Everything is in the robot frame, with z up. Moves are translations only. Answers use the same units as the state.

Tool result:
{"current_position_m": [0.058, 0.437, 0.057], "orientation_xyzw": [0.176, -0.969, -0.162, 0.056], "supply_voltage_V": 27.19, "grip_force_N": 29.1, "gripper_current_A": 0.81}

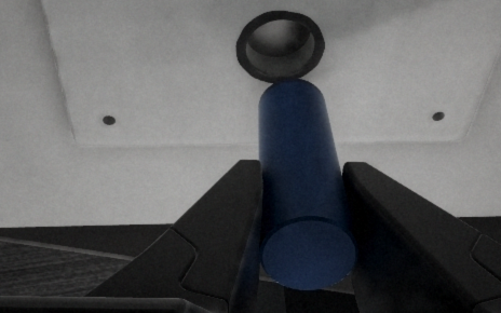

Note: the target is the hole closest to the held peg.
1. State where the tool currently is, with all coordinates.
[0.058, 0.437, 0.057]
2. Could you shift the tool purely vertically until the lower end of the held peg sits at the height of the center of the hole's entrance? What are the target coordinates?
[0.058, 0.437, 0.044]
